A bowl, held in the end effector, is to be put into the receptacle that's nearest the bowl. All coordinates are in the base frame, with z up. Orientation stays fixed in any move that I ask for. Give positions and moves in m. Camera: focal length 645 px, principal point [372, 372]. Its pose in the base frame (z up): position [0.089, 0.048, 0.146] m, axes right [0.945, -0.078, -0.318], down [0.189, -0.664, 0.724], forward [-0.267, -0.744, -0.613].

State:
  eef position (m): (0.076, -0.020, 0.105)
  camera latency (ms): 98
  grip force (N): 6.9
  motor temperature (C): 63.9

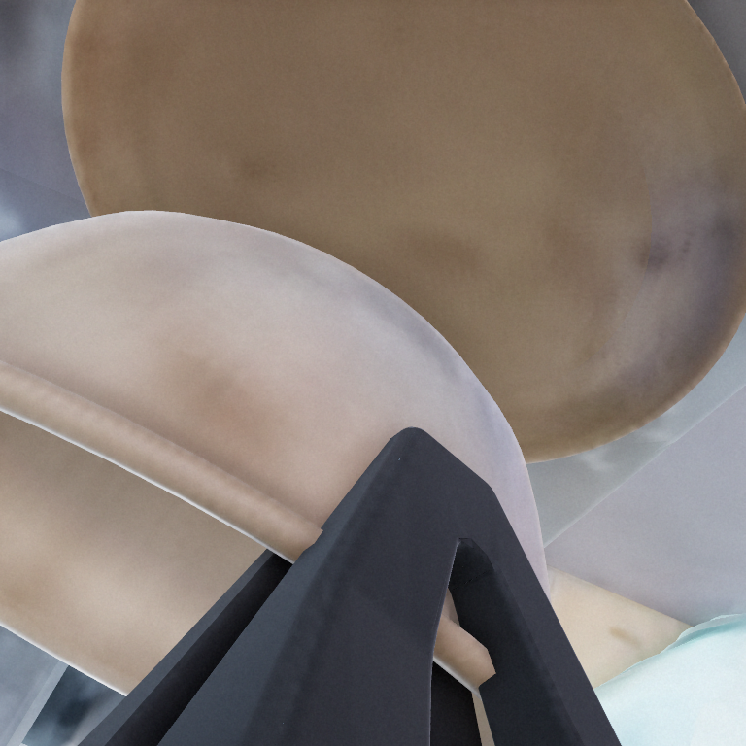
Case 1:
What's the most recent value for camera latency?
98 ms
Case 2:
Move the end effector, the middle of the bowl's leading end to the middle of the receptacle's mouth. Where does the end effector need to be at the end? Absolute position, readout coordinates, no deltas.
(0.093, 0.010, 0.086)
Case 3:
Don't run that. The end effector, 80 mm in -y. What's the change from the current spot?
(0.000, -0.080, 0.000)
